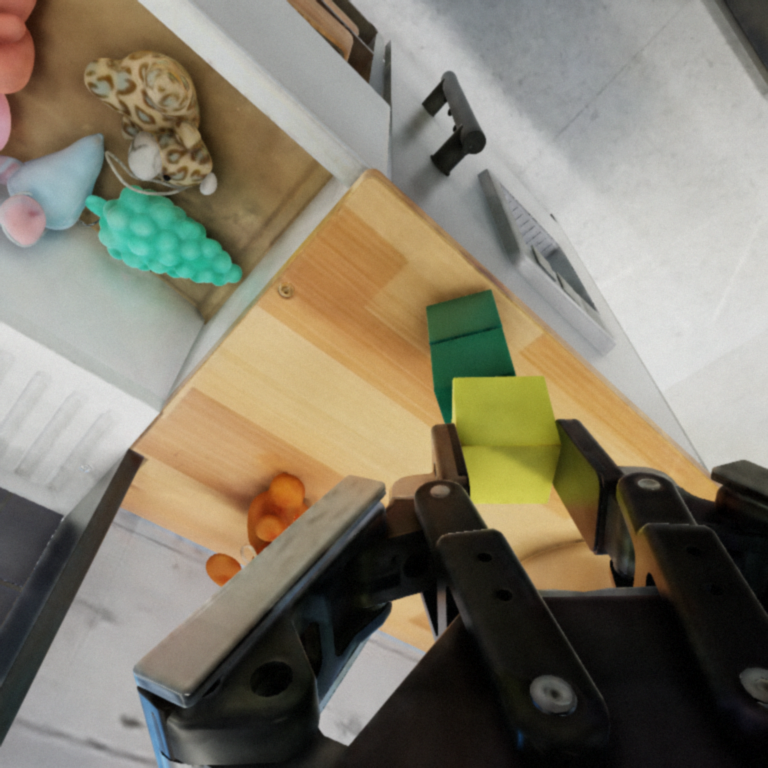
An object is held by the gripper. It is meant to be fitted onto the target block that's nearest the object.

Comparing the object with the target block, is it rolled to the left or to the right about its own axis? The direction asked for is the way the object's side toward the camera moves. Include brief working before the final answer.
Across its leading end, its midline runs from [452, 407] to [539, 406]
Matched to the target block, that would run from [453, 414] to [539, 398]
So it's rolled about 14° to the right
Final answer: right
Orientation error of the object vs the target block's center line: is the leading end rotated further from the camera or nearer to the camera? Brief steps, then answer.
If it were straight, the object would be seen about 42° from end-on
It's seen about 46° from end-on
Its rear end leans 46 - 42 = 4° further from the camera, so its leading end points nearer to the camera
Final answer: nearer
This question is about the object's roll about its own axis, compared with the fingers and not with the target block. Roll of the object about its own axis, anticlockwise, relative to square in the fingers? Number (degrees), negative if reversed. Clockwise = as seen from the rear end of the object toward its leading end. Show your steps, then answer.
Across its leading end, its midline runs from [452, 407] to [539, 406]
Square in the fingers, that would run from [452, 407] to [538, 406]
So it's rolled about 1° anticlockwise
Final answer: 1
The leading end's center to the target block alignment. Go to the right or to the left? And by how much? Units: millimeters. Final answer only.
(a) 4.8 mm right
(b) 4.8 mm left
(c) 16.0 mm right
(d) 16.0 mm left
b
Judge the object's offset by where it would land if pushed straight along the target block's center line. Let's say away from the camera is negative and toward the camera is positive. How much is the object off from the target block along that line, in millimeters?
+9.4 mm
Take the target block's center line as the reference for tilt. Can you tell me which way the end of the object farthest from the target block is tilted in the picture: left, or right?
Left
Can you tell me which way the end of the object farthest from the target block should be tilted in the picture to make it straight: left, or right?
Right
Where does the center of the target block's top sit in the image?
[482, 411]
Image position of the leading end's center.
[495, 407]
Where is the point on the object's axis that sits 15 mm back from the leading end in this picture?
[500, 440]
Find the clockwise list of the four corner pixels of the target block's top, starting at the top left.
[433, 391], [515, 371], [528, 431], [452, 447]
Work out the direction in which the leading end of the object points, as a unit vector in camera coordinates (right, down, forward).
[0.04, -0.69, 0.73]
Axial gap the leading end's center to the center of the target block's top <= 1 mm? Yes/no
no
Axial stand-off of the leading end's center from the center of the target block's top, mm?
9.4 mm
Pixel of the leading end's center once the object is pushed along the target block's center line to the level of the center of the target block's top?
[491, 389]
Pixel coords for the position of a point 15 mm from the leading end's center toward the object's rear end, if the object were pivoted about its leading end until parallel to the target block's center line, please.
[502, 437]
